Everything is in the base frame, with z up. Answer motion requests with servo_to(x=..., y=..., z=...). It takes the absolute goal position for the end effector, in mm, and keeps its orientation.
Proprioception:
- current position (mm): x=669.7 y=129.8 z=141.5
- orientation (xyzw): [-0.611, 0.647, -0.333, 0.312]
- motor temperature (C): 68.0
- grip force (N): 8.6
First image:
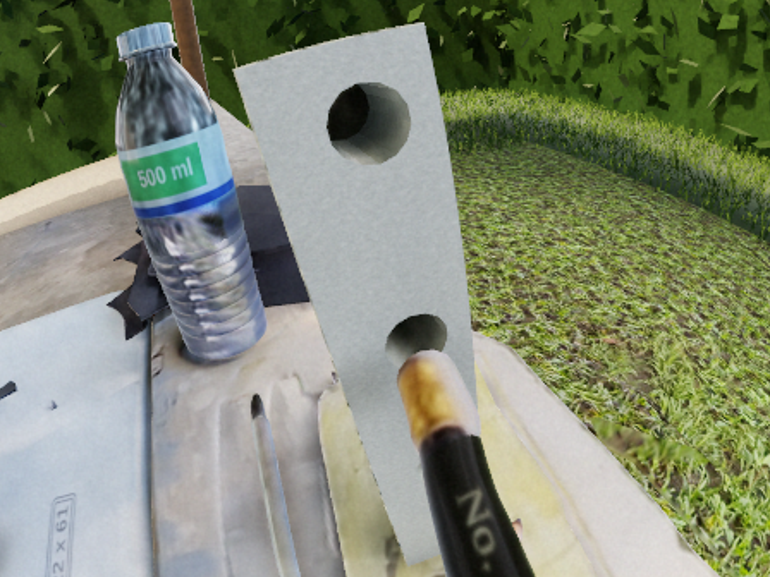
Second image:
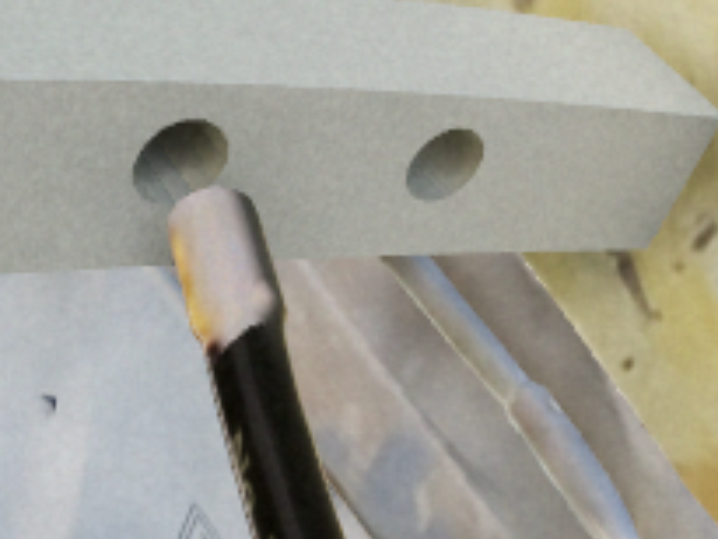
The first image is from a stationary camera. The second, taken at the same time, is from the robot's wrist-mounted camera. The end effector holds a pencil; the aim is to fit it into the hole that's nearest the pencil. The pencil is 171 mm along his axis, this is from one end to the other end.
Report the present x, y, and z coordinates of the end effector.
x=669.7 y=129.8 z=141.5

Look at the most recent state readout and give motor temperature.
68.0 C

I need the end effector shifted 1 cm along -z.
servo_to(x=669.7, y=129.8, z=131.5)
